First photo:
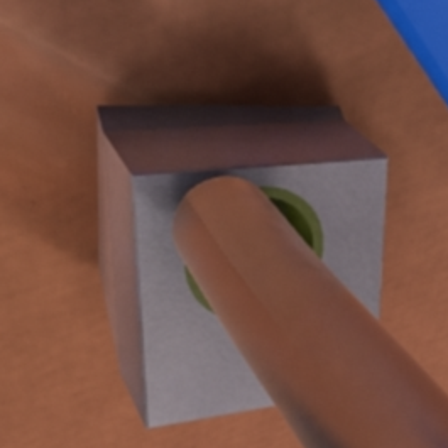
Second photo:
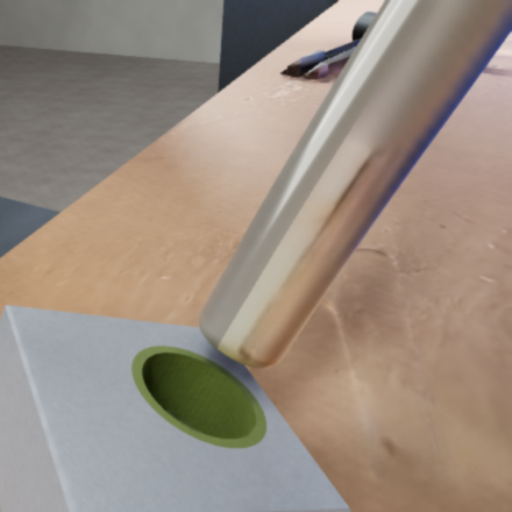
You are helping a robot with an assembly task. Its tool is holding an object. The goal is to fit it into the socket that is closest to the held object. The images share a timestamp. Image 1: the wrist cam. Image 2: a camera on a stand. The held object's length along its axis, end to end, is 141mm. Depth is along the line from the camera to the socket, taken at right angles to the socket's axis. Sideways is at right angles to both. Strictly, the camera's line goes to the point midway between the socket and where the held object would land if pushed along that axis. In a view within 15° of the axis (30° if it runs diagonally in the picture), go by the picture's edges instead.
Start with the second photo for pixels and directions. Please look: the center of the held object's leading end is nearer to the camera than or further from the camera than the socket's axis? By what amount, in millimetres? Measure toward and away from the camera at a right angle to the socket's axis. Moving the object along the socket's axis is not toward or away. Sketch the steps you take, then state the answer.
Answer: The second photo: leading end at (235, 343), socket at (199, 392)
The first photo: leading end at (220, 221), socket at (256, 255)
Let g be the gap along the axis, d the offset away from the second photo's camera, and s the offset to the right in the second photo
s ≈ 0.8 mm
In the second photo it looks 12.8 mm out along the axis: 0.84 g + 0.54 d = 12.8
In the first photo it looks -8.5 mm out along the axis: 0.49 g - 0.86 d - 0.14 s = -8.5
Solving: g = 6.6 mm, d = 13.5 mm
Answer: Further, 13.5 mm
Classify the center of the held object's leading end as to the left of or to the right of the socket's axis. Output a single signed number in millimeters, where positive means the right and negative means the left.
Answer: +0.8
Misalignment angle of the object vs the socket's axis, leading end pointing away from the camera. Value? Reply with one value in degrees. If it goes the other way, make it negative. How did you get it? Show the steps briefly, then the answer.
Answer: If it were straight, the object would be seen about 63° from end-on
It's seen about 66° from end-on
Its tail end leans 66 - 63 = 3° further from the camera, so its leading end points nearer to the camera
Answer: -3
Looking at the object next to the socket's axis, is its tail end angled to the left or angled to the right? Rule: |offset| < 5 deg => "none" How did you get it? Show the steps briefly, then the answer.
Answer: Leading end at (235, 343)
50 mm back along its center line: (379, 121)
If it were straight, that would be at (375, 120)
The difference has a component of 3.3 px to the right
At about 6.17 px/mm, that's 3.3 / 6.17 = 0.5 mm
Its tail end leans asin(0.5 / 50) = 1° that way, so its leading end points to the left
Answer: none
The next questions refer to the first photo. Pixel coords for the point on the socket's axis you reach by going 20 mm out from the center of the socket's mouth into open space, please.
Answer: (290, 298)
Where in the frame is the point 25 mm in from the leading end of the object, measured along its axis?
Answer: (259, 272)
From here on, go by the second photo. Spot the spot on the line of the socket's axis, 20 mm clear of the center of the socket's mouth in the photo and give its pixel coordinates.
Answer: (248, 313)
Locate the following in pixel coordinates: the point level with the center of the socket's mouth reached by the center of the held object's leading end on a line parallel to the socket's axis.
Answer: (220, 366)
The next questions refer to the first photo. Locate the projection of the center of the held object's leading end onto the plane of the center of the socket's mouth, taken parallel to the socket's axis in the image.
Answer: (210, 208)
